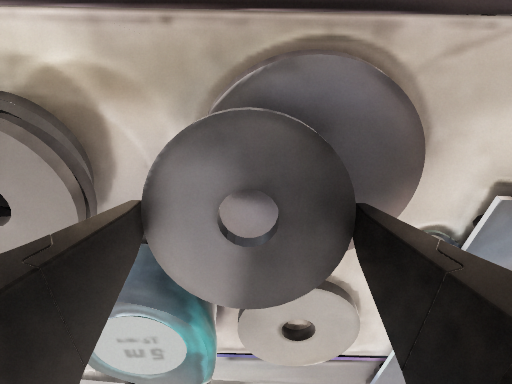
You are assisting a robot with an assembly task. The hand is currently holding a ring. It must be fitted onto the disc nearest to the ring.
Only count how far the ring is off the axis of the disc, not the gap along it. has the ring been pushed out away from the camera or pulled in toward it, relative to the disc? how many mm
pulled in toward the camera, 3.9 mm
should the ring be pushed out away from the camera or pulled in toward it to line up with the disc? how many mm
pushed out away from the camera, 3.9 mm
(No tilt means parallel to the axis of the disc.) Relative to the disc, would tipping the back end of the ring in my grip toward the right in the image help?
No
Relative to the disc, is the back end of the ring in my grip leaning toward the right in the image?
Yes
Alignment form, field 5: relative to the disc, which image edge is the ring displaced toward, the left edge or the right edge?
Left edge
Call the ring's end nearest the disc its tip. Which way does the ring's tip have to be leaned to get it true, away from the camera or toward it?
Toward
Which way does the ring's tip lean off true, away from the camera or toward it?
Away
